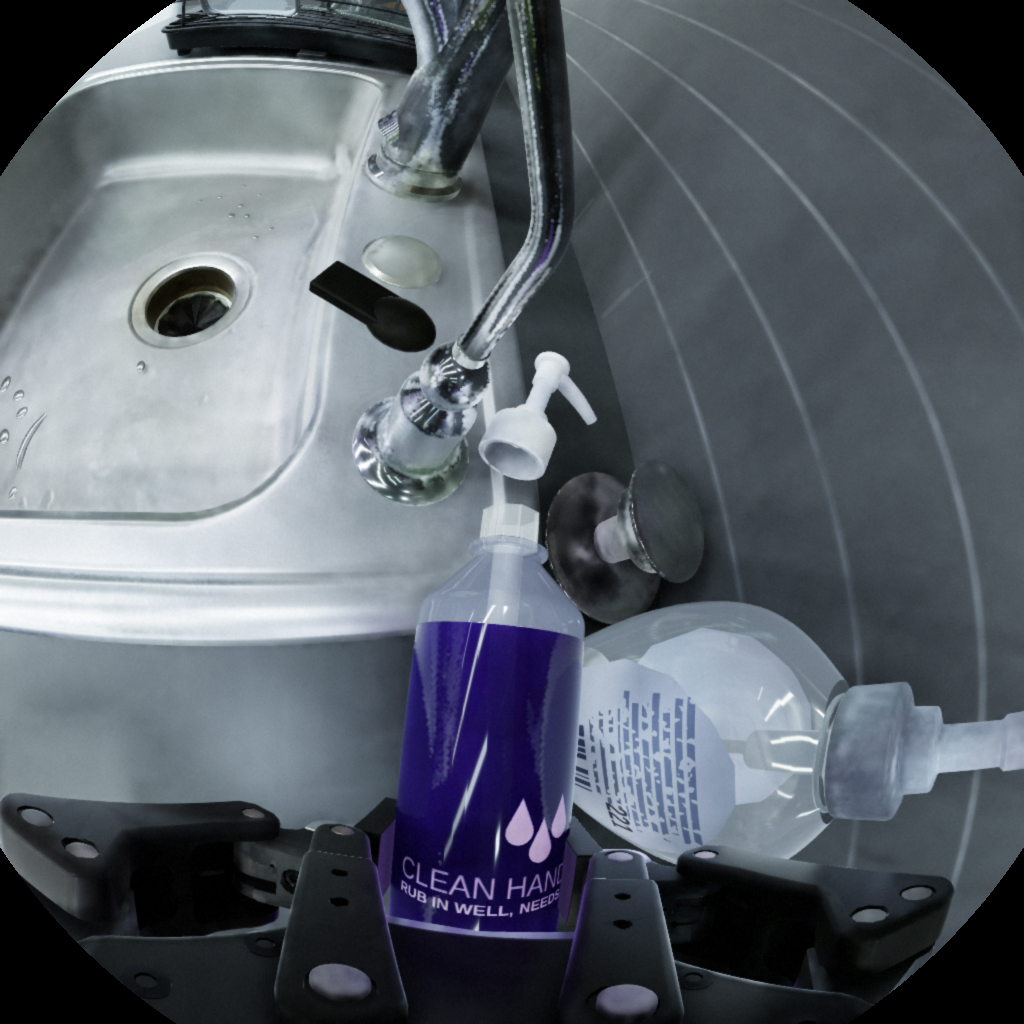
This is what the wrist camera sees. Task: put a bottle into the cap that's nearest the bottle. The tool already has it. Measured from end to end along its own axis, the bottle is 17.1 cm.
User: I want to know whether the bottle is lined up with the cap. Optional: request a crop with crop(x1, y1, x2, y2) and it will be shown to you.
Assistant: crop(340, 390, 670, 720)
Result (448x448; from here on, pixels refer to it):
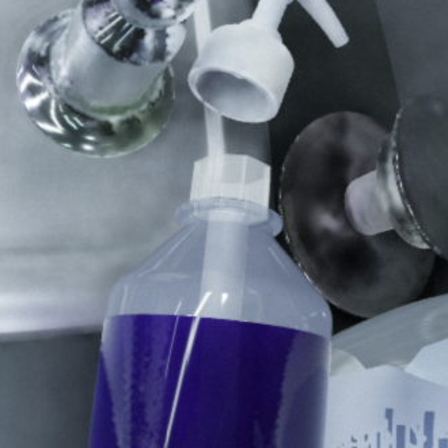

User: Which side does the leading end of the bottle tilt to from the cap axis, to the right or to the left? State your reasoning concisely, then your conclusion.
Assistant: Leading end at (233, 171)
50 mm back along its center line: (211, 391)
If it were straight, that would be at (148, 375)
The difference has a component of 63.7 px to the right
At about 4.84 px/mm, that's 63.7 / 4.84 = 13.2 mm
Its rear end leans asin(13.2 / 50) = 15° that way, so its leading end points to the left
Final answer: Left

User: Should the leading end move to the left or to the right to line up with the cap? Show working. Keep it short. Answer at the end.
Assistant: Leading end at (233, 171), cap at (231, 96)
Gap along the axis ≈ 19.9 mm
Pushed straight in, it lands at (261, 102)
Its miss has a component of 29.9 px to the right
Scale that way ≈ 4.02 px/mm
Offset = 29.9 / 4.02 = 7.4 mm
Final answer: Left

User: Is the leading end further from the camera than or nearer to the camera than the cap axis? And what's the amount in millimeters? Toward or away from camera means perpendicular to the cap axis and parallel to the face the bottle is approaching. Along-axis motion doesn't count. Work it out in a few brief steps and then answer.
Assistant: Leading end at (233, 171), cap at (231, 96)
Gap along the axis ≈ 19.9 mm
Pushed straight in, it lands at (261, 102)
Its miss has a component of 5.8 px nearer to the camera
Scale that way ≈ 2.04 px/mm
Offset = 5.8 / 2.04 = 2.8 mm
Final answer: Nearer, 2.8 mm
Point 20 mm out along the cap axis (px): (201, 163)
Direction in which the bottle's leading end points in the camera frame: [0.09, -0.90, 0.43]
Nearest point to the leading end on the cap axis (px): (202, 162)
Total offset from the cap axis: 8.0 mm
